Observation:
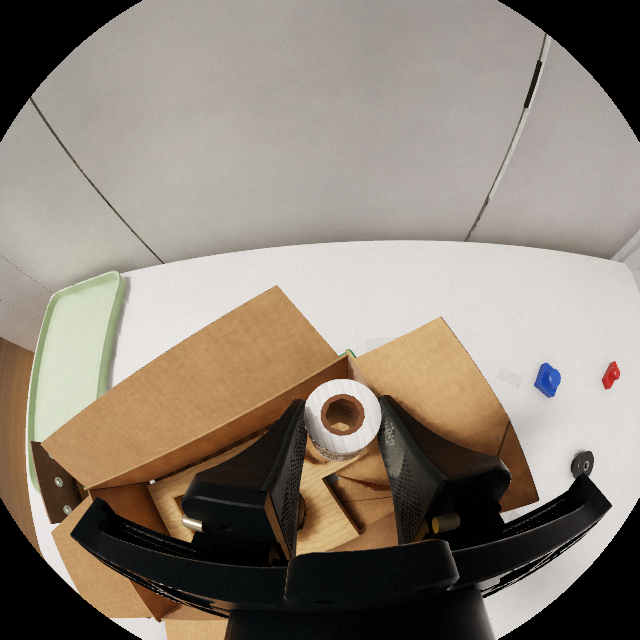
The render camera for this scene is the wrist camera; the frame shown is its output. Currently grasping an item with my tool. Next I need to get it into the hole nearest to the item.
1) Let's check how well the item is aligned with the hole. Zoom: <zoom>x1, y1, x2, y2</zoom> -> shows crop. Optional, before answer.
<zoom>230, 370, 380, 520</zoom>
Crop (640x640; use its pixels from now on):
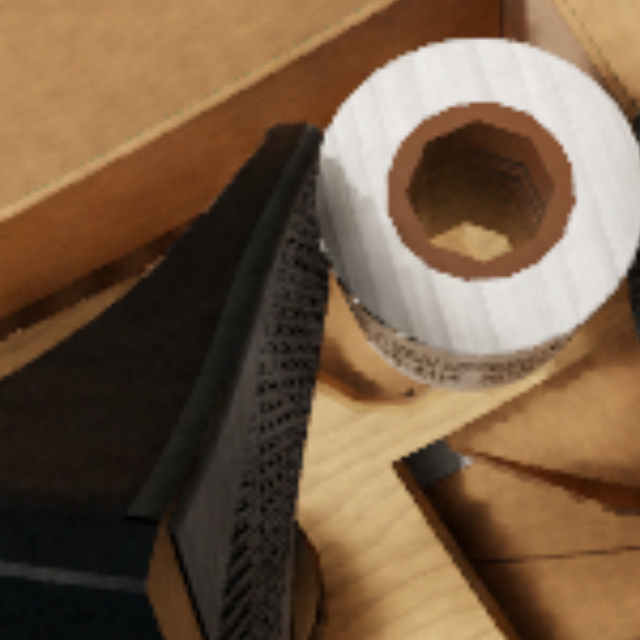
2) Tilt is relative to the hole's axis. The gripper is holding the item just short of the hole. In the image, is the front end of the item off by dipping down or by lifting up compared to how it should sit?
down
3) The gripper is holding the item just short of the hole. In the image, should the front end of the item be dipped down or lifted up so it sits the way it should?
up
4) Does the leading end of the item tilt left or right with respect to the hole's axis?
left
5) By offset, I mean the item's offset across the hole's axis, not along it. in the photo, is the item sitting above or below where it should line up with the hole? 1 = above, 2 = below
1
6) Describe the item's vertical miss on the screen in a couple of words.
Too far up
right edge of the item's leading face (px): (589, 271)
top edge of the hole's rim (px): (384, 200)
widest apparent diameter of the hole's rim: 218 px
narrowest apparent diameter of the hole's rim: 207 px
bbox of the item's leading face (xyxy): [348, 162, 589, 391]
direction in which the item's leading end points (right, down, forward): [0.05, 0.60, 0.80]
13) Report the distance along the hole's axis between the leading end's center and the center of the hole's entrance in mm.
Hard to tell from nearly end-on: about 31 to 51 mm. A look from the side would settle it.
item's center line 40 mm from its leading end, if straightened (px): (459, 298)
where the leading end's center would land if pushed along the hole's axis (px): (474, 260)
